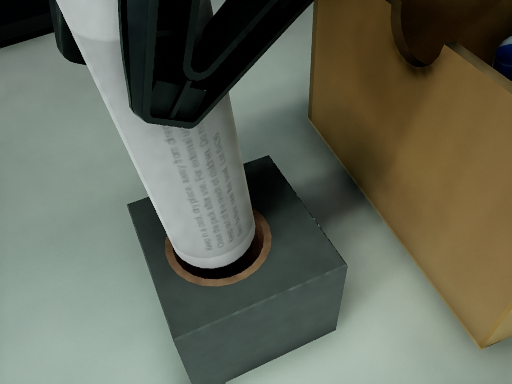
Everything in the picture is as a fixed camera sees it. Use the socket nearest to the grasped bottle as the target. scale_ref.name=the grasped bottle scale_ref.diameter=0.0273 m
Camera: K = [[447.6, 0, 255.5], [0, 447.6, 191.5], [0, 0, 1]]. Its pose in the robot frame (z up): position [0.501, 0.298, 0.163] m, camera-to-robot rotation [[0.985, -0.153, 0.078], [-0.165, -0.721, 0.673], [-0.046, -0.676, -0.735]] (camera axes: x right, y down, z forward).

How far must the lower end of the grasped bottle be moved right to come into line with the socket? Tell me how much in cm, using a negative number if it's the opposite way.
0.1

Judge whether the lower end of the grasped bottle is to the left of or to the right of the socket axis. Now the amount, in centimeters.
0.1 cm left

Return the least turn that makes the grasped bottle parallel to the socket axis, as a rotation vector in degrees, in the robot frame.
[-2, 4, 0]

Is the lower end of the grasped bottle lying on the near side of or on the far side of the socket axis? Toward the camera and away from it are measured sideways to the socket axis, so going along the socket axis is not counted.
Far side

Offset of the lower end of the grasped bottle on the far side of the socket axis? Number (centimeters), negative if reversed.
0.1

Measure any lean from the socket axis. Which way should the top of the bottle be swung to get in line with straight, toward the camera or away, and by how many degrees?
Away from the camera, 2°

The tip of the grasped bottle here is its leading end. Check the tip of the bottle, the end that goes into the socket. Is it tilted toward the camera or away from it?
Away from it

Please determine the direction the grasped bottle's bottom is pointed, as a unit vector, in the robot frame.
[0.07, 0.04, -1.00]

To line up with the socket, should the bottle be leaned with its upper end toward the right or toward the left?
Its upper end should be leaned toward the right.

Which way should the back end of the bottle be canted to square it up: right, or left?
It should be canted right.

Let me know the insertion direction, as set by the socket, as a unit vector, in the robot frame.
[0.00, 0.00, -1.00]

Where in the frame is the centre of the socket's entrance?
(218, 239)

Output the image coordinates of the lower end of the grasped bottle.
(214, 234)

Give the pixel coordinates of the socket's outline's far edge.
(211, 205)

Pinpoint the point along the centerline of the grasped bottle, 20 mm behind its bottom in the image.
(202, 196)

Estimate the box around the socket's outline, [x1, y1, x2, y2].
[172, 204, 264, 279]

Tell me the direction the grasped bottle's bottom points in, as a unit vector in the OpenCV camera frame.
[0.11, 0.63, 0.77]

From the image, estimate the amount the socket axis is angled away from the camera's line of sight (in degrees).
37

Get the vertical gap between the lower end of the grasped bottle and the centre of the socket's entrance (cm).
0.1

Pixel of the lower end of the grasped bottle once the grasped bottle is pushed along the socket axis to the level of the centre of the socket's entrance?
(215, 236)

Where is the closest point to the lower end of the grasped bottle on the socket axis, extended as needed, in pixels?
(217, 237)

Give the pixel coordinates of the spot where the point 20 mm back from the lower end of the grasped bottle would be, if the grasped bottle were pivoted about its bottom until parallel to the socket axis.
(206, 193)

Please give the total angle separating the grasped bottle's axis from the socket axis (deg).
5
